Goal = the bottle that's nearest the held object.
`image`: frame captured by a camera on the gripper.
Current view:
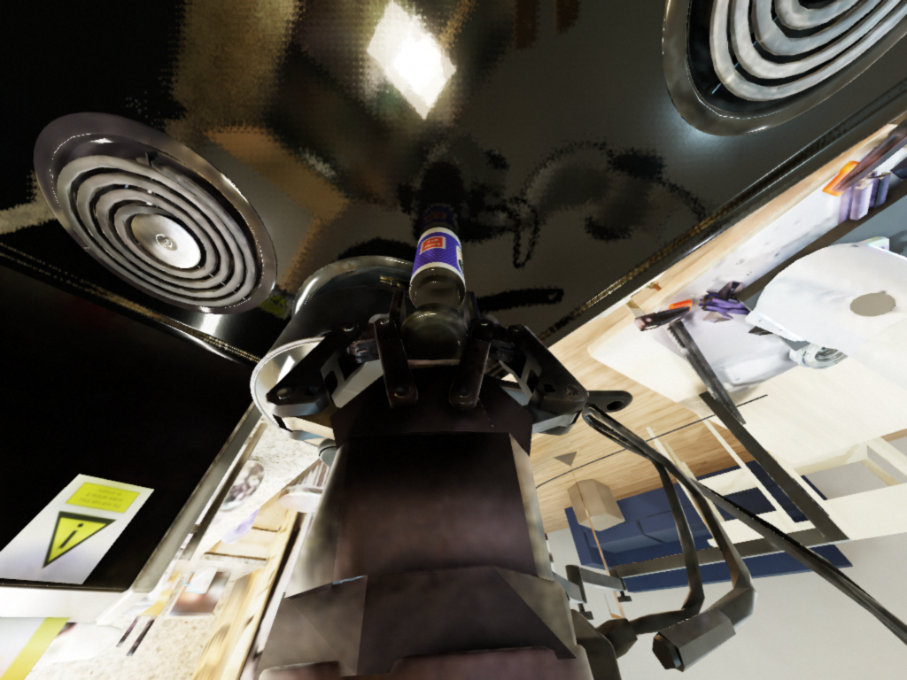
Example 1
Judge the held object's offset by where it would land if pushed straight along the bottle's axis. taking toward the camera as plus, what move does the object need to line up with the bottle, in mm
+2 mm

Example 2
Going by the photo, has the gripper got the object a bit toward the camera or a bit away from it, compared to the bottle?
A bit away from the camera, 2 mm.

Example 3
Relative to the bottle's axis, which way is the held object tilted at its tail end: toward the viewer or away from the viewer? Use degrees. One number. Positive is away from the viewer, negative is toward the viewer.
-17

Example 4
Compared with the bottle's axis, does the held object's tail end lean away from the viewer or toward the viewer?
Toward
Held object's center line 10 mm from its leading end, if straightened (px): (434, 345)
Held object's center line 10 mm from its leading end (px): (434, 341)
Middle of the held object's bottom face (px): (434, 335)
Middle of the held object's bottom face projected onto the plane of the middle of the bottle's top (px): (436, 303)
